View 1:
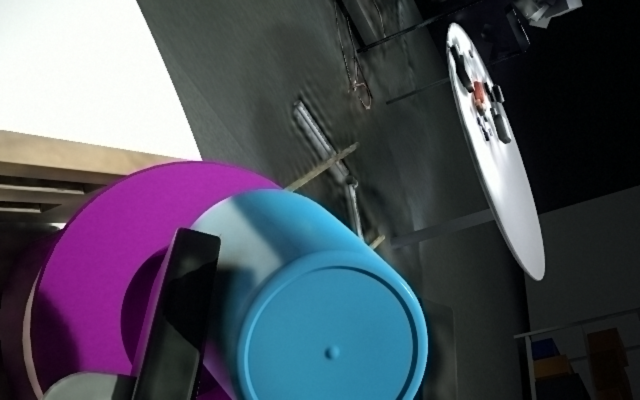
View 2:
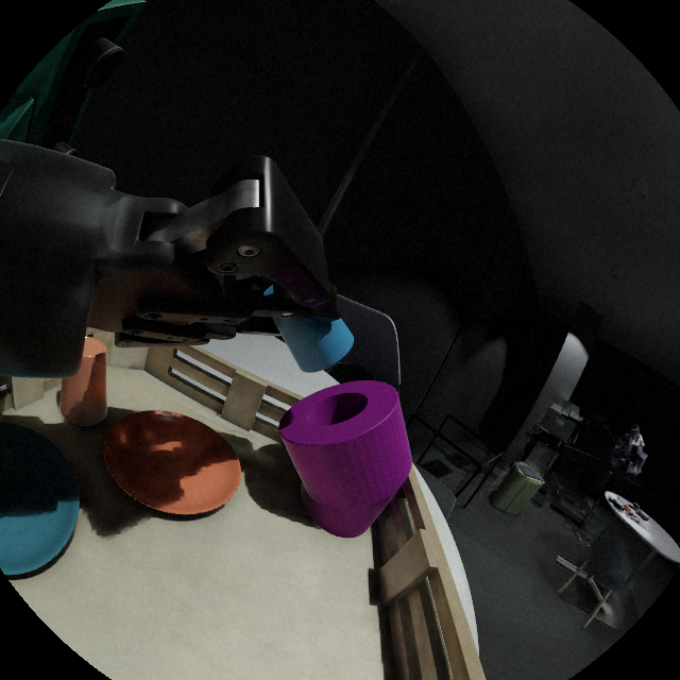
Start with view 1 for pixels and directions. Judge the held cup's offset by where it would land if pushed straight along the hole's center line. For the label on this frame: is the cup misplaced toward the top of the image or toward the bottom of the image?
Top

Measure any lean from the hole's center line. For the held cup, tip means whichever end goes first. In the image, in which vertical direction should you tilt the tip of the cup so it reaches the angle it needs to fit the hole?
Down

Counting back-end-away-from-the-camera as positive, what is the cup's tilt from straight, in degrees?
-12 degrees

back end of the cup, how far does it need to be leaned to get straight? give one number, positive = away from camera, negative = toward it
+12°

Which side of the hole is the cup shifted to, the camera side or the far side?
The far side, 4.1 mm.

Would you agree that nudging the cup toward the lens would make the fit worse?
No

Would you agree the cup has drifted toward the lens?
No
